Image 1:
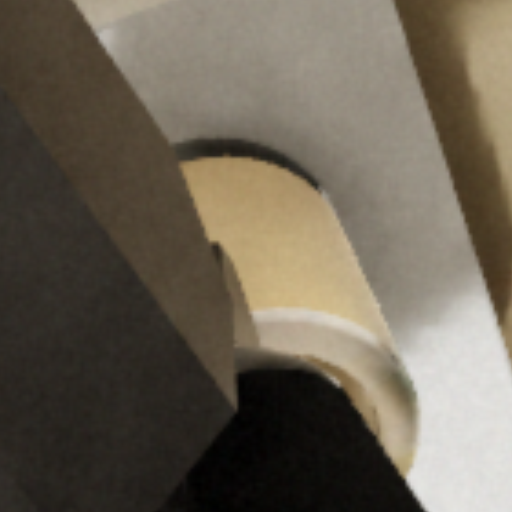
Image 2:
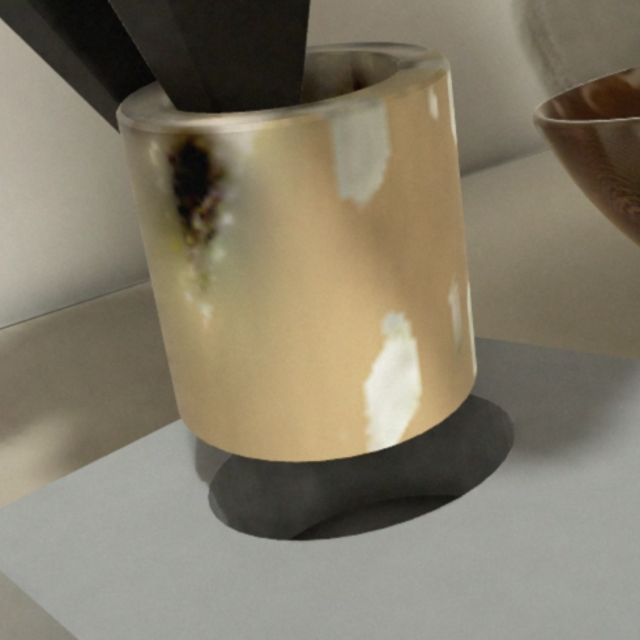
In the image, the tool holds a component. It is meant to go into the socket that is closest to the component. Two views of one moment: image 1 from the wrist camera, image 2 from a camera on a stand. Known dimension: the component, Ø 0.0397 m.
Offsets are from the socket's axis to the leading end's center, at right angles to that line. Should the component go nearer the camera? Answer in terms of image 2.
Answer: Yes

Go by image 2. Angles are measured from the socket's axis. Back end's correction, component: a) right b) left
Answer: b

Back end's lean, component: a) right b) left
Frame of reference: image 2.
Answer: a

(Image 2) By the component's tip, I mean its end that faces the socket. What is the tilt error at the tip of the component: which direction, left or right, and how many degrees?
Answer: Left, 6°

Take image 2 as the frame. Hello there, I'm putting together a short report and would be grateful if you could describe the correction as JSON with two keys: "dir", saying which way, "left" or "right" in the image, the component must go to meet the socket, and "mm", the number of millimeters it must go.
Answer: {"dir": "right", "mm": 1.5}

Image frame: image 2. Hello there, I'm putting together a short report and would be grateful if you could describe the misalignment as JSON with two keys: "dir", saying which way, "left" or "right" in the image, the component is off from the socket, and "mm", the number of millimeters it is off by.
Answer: {"dir": "left", "mm": 1.5}

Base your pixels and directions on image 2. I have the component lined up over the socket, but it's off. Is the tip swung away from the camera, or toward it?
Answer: Away from the camera.

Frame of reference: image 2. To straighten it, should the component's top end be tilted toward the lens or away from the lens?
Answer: Away from the lens, 9 degrees.

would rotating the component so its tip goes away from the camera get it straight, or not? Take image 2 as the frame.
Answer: no
